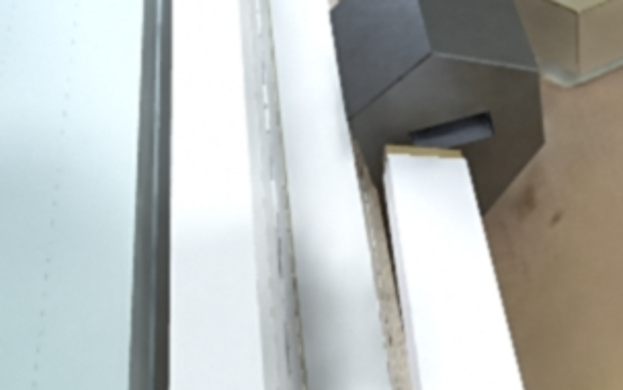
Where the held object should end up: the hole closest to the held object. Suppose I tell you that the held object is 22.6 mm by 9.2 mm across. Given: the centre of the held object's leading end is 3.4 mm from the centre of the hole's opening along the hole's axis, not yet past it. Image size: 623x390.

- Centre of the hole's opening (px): [451, 134]
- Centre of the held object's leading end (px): [421, 153]
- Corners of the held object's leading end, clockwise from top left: [384, 144], [460, 149], [457, 162], [382, 157]
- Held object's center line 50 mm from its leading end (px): [446, 282]
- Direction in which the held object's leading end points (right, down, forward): [-0.15, -0.74, 0.65]
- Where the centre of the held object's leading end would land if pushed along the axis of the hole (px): [419, 144]

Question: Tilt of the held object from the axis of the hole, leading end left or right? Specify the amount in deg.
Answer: Right, 1 degree

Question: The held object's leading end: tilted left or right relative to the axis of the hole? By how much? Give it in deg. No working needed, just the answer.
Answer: Right, 1 degree

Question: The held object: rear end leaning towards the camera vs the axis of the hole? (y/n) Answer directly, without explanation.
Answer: Yes

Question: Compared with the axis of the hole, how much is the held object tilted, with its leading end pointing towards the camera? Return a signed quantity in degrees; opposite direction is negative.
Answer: -9

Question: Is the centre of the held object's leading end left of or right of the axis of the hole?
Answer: Left

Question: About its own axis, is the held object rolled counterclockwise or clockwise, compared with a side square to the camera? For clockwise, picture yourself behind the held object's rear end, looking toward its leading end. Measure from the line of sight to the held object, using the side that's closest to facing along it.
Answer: Clockwise

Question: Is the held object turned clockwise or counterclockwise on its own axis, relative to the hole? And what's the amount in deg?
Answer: Clockwise, 23 degrees

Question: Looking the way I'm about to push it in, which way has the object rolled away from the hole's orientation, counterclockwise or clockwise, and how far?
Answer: Clockwise, 23°.
